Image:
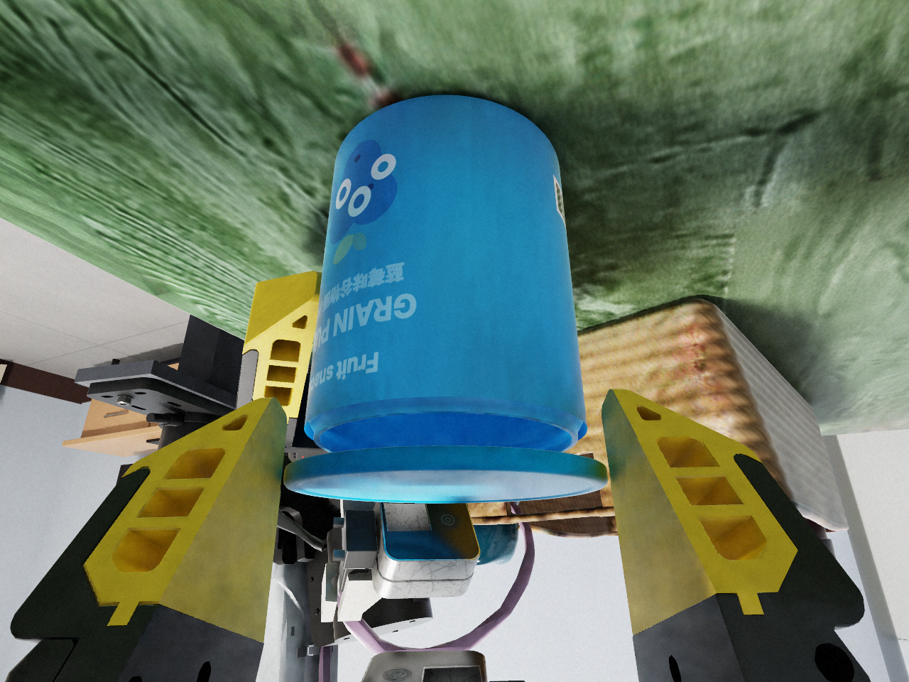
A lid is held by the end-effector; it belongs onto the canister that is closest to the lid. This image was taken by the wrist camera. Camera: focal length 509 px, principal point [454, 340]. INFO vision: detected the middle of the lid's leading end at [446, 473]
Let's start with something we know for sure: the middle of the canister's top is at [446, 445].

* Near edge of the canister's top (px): [446, 411]
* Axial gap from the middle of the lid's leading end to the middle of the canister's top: 11 mm
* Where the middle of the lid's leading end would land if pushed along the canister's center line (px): [446, 441]
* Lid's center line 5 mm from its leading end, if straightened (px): [446, 489]
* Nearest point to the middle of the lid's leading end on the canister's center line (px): [446, 476]
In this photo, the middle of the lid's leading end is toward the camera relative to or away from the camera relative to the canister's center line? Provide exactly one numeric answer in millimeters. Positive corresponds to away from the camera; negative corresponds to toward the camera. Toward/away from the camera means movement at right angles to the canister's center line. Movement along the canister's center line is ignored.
-7
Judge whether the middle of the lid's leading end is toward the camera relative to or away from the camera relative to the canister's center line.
Toward
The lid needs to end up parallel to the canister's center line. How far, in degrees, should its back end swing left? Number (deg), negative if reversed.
0
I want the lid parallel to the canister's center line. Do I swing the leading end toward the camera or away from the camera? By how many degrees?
Away, 1°
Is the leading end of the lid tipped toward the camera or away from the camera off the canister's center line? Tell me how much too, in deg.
Toward, 1°
